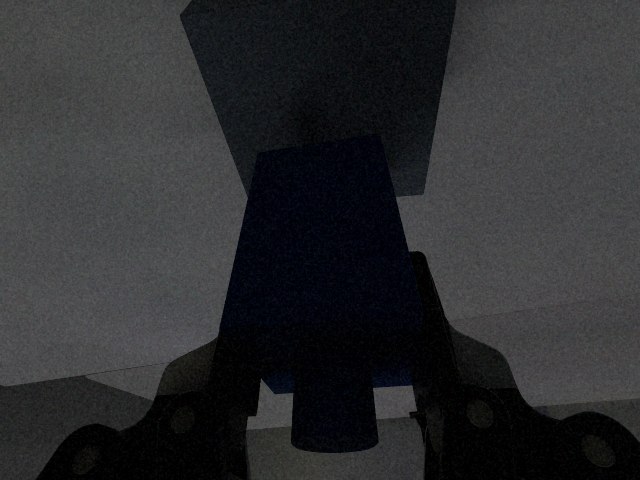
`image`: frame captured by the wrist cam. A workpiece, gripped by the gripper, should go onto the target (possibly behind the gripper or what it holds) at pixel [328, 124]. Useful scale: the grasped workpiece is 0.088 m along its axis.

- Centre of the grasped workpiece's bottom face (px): (327, 190)
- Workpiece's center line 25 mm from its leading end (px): (328, 236)
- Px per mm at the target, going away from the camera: 2.2
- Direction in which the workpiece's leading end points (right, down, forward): [0.00, -0.74, 0.67]
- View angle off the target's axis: 31.1°
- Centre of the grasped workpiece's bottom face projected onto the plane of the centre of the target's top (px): (326, 153)
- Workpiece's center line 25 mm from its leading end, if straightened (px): (328, 238)
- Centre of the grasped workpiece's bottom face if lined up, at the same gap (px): (329, 162)
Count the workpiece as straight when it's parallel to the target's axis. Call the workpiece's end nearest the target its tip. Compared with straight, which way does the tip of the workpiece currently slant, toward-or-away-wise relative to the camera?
Away from the camera
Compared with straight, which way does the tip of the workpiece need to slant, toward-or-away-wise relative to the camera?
Toward the camera
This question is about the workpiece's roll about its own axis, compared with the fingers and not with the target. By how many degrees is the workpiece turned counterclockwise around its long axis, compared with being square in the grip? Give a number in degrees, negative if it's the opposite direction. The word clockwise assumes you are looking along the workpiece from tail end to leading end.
5.1
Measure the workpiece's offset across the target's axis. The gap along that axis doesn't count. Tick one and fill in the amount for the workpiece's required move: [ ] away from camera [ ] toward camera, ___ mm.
Toward camera, 14.0 mm
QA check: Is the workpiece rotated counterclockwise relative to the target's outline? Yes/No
Yes
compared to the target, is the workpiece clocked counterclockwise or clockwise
counterclockwise
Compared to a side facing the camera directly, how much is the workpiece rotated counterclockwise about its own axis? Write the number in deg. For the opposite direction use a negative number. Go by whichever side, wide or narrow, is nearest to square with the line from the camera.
8.0
